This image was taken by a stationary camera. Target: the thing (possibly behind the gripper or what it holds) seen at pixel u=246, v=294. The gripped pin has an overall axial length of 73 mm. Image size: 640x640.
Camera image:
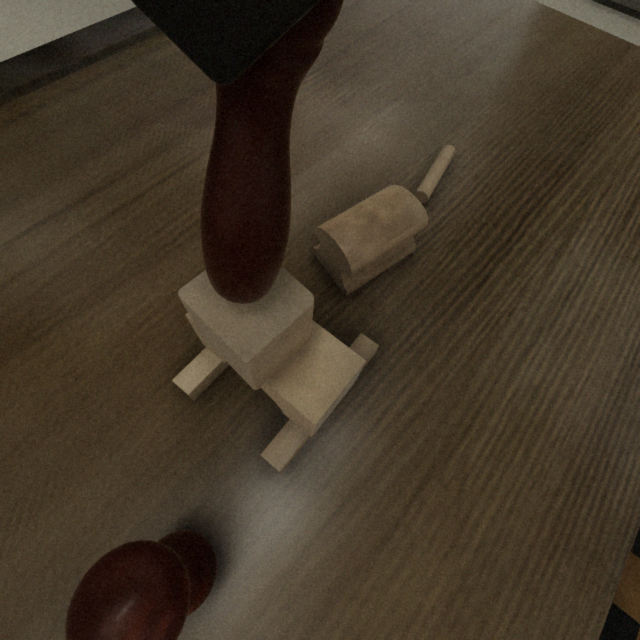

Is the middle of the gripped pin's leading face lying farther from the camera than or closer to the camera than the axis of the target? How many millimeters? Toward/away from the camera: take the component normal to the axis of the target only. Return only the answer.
0.3 mm farther
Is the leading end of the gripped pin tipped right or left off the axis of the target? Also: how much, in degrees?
9° left
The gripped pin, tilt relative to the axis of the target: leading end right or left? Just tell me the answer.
Left
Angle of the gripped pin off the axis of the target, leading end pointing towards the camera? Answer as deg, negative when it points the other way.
-3
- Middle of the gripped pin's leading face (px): (242, 277)
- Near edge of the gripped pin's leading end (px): (248, 305)
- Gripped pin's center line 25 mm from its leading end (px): (247, 212)
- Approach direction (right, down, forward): [-0.07, 0.43, 0.90]
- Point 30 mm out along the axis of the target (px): (230, 223)
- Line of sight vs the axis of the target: 31°
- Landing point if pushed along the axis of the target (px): (245, 293)
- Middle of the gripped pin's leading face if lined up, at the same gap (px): (243, 277)
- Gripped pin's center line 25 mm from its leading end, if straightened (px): (226, 210)
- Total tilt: 10°
